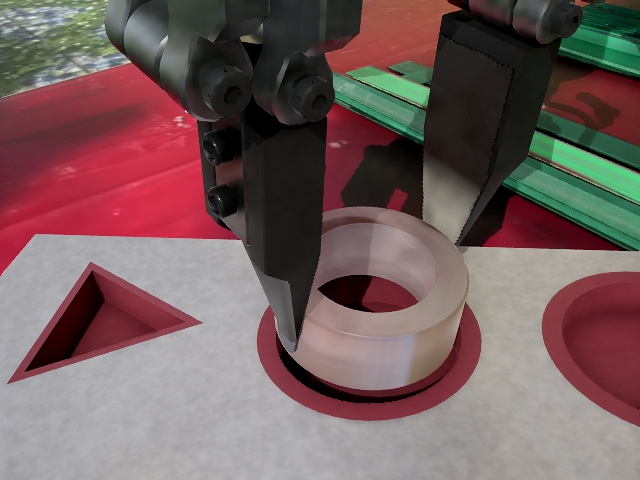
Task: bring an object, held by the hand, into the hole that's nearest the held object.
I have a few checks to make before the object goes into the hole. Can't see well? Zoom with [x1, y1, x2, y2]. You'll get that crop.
[210, 120, 570, 480]
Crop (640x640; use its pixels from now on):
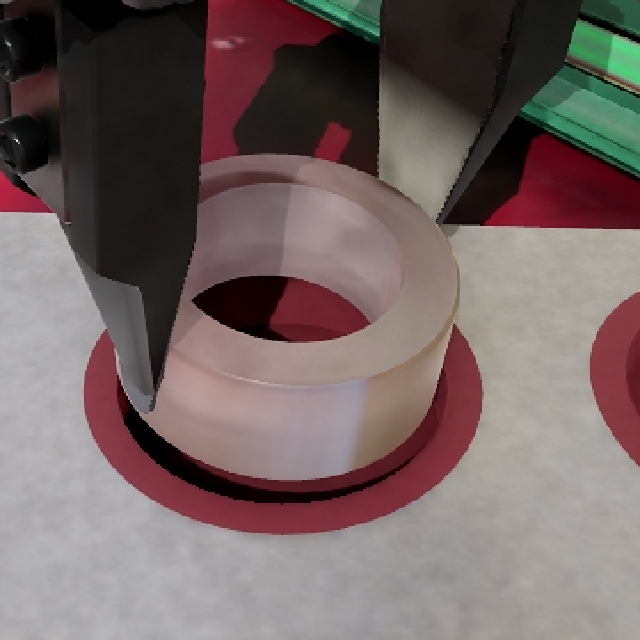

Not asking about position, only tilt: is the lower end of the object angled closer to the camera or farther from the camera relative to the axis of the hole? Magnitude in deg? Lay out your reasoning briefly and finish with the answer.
Lower end at [275, 349]
10 mm back along its center line: [282, 295]
If it were straight, that would be at [274, 290]
The difference has a component of 4.3 px closer to the camera
At about 5.08 px/mm, that's 4.3 / 5.08 = 0.8 mm
Its top leans asin(0.8 / 10) = 5° that way, so its lower end points farther from the camera
Answer: 5° farther

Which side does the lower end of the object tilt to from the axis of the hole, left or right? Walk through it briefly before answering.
Lower end at [275, 349]
10 mm back along its center line: [282, 295]
If it were straight, that would be at [274, 290]
The difference has a component of 7.5 px right
At about 7.99 px/mm, that's 7.5 / 7.99 = 0.9 mm
Its top leans asin(0.9 / 10) = 5° that way, so its lower end points left
Answer: left
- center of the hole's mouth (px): [280, 374]
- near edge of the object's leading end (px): [275, 482]
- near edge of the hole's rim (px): [282, 504]
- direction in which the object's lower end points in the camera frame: [-0.04, 0.76, 0.65]
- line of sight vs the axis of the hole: 46°
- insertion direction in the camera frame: [0.05, 0.81, 0.58]
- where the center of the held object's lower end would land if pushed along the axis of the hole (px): [275, 373]
